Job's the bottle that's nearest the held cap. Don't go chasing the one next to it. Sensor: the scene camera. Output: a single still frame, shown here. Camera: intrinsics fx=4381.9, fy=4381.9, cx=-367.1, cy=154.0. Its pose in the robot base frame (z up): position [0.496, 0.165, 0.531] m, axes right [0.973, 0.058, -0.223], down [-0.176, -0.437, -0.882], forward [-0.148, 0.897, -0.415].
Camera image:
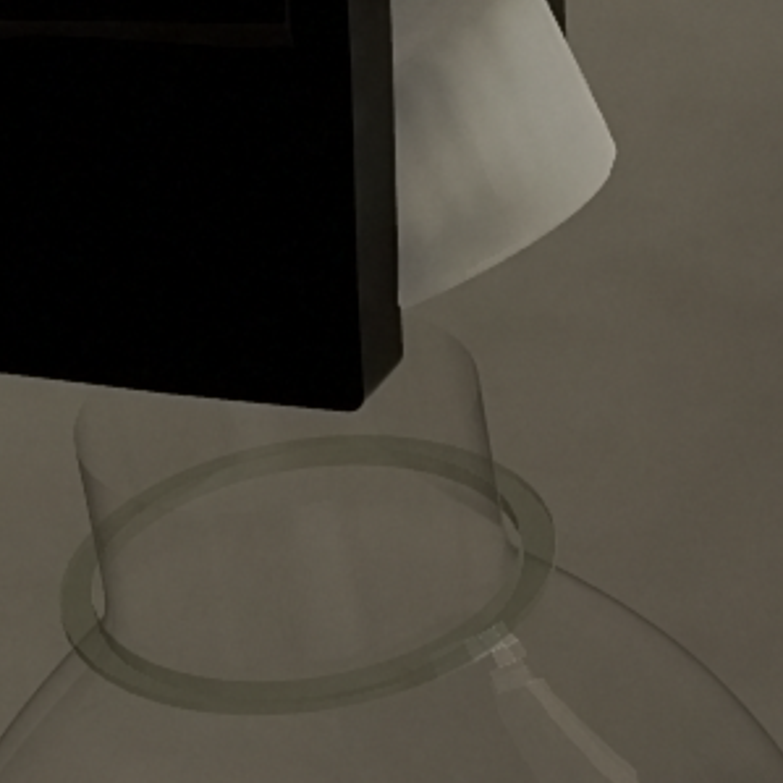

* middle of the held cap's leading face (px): (375, 255)
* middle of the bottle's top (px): (274, 404)
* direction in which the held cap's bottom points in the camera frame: [0.42, 0.90, 0.14]
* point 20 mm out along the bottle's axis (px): (213, 80)
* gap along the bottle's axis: 6 mm
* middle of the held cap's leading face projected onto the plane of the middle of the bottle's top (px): (391, 350)

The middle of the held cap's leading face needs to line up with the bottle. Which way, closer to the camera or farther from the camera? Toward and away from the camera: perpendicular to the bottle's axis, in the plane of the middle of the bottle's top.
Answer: closer

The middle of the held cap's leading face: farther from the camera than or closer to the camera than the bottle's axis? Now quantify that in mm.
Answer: farther, 4 mm

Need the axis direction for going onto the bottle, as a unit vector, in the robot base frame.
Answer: [0.00, 0.00, -1.00]

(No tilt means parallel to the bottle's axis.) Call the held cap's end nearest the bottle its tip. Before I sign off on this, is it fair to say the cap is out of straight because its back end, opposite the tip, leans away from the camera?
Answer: Yes

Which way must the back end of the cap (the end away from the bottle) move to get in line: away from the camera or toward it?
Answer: Toward it

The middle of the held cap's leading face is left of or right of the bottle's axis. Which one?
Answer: right

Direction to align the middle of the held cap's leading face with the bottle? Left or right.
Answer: left

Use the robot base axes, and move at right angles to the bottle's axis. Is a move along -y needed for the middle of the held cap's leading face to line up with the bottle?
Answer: yes

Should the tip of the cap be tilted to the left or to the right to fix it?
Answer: The tip should be tilted to the left.

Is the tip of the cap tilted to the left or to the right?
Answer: The tip is tilted to the right.

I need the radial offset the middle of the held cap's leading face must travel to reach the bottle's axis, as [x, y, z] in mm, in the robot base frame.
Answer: [-6.8, -3.7, 0.0]
